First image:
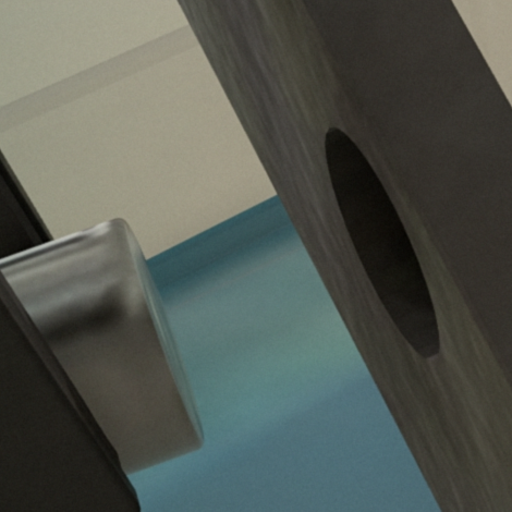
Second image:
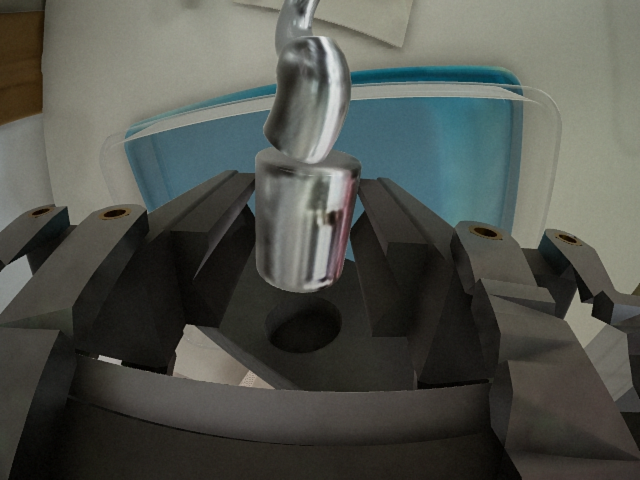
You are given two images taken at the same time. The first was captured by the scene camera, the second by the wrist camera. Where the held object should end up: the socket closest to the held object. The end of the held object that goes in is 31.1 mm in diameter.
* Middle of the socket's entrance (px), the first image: [380, 244]
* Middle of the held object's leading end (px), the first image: [165, 331]
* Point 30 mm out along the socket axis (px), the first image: [167, 339]
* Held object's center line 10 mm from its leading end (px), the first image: [90, 358]
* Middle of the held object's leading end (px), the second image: [299, 265]
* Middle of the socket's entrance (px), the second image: [302, 322]
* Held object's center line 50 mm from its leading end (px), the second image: [312, 124]
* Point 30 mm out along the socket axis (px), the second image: [292, 265]
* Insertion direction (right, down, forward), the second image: [0.08, 0.84, 0.54]
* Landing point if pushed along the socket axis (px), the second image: [308, 321]
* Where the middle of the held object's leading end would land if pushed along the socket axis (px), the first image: [374, 238]
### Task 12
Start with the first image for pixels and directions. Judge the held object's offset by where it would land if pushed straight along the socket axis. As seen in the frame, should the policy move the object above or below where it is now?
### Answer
Below
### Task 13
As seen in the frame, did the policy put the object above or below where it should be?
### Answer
Above
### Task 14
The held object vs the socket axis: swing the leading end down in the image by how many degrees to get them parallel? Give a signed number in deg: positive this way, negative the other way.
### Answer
-4.4
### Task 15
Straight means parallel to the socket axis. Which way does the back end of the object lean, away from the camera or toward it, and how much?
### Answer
Away from the camera, 10.3 degrees.
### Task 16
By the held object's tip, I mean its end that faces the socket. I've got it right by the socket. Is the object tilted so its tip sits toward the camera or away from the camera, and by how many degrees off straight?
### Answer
Tip toward the camera, 10.3°
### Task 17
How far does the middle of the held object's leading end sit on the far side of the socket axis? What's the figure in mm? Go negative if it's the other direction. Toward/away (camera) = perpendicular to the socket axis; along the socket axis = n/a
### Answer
2.1
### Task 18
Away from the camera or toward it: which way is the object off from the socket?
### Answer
away
